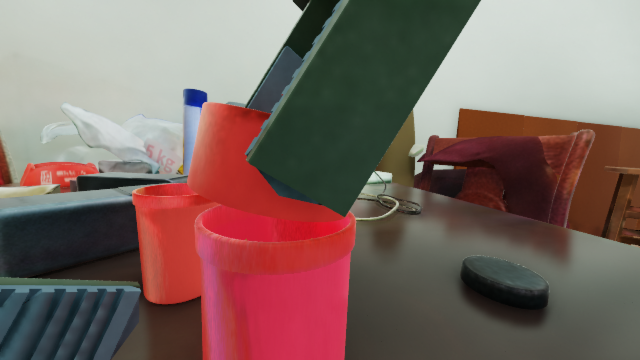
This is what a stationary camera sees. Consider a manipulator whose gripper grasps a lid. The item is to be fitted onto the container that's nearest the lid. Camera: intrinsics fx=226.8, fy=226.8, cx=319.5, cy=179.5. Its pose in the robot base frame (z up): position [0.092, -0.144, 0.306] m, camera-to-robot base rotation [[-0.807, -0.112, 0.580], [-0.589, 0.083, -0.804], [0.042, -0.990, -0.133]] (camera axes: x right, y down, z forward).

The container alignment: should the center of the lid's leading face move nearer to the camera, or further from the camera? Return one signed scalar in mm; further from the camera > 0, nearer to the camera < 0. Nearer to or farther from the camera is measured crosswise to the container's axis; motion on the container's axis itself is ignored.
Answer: -5

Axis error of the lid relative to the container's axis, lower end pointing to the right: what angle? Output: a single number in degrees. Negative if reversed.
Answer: -11

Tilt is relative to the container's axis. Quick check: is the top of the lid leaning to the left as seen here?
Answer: No.

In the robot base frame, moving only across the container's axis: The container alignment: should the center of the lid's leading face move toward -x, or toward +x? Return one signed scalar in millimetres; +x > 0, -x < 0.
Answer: -5

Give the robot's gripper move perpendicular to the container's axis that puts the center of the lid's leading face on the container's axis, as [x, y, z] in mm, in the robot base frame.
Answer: [-5.4, 2.3, 0.0]

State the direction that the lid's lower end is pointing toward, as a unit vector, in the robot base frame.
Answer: [0.15, 0.13, -0.98]
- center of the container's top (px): [280, 213]
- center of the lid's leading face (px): [274, 193]
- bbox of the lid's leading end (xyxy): [187, 173, 348, 222]
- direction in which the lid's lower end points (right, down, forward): [-0.24, 0.96, 0.12]
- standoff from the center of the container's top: 5 mm
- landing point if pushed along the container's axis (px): [273, 208]
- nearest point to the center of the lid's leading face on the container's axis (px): [280, 196]
